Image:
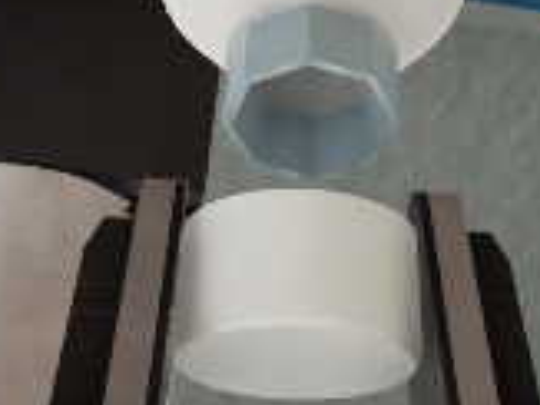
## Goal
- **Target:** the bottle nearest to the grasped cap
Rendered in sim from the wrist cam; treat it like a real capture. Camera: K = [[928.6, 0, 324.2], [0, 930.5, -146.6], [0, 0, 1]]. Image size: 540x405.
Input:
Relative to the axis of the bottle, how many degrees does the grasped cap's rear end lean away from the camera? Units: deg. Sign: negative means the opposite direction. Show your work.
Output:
If it were straight, the grasped cap would be seen about 55° from end-on
It's seen about 69° from end-on
Its rear end leans 69 - 55 = 14° away from the camera, so its leading end points toward the camera
So: 14
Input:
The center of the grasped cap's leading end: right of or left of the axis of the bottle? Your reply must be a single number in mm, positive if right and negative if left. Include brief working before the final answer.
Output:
Leading end at (299, 240), bottle at (311, 123)
Gap along the axis ≈ 20.9 mm
Pushed straight on, it lands at (301, 133)
Its miss has a component of 9.9 px left
Scale that way ≈ 5.81 px/mm
Offset = 9.9 / 5.81 = 1.7 mm
So: -1.7
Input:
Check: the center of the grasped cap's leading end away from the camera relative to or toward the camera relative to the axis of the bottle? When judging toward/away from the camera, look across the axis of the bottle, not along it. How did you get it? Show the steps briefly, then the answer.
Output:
Leading end at (299, 240), bottle at (311, 123)
Gap along the axis ≈ 20.9 mm
Pushed straight on, it lands at (301, 133)
Its miss has a component of 9.8 px away from the camera
Scale that way ≈ 4.03 px/mm
Offset = 9.8 / 4.03 = 2.4 mm
So: Away
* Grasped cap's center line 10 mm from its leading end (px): (297, 309)
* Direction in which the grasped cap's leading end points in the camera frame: [0.01, -0.72, 0.70]
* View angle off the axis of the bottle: 48°
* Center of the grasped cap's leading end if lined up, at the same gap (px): (310, 230)
